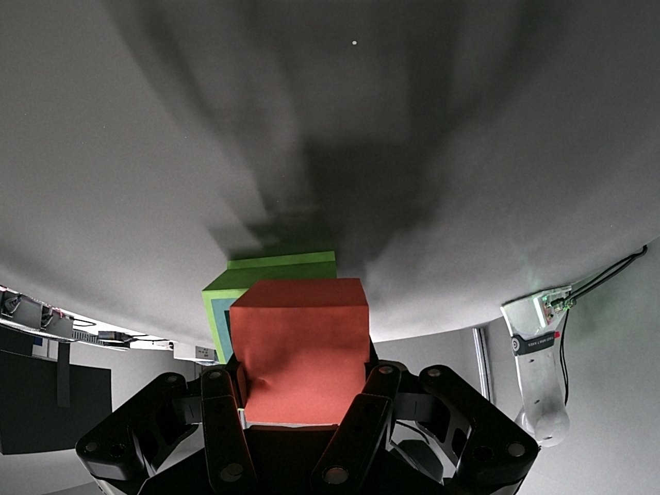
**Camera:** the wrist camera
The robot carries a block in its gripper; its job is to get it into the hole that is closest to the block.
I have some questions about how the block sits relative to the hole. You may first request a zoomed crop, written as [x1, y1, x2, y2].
[160, 110, 510, 460]
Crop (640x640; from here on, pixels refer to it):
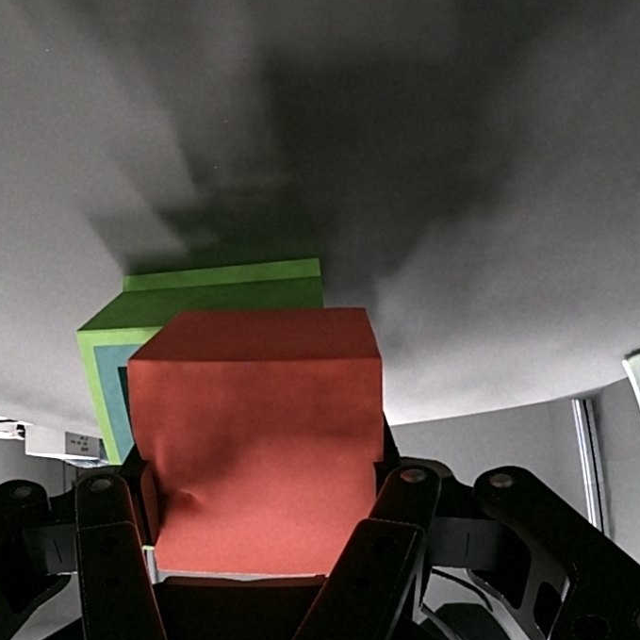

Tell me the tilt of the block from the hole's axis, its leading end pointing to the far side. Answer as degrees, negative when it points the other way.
5

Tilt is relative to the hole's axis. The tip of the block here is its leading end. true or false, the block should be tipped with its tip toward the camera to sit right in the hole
true

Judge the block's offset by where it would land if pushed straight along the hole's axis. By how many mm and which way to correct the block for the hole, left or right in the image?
18.1 mm left

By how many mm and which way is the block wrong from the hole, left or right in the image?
18.1 mm right

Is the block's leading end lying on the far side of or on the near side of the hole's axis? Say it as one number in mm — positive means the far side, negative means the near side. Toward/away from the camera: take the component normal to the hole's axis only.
-26.0

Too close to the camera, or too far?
Too close.

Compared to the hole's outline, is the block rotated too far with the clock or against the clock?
with
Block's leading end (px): (277, 401)
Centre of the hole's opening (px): (215, 444)
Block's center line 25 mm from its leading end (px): (273, 434)
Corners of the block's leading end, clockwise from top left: (179, 310), (368, 305), (367, 479), (197, 482)
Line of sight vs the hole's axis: 34°
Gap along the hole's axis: 5.5 mm
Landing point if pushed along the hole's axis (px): (277, 394)
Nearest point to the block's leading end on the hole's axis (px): (213, 452)
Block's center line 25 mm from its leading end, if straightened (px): (272, 440)
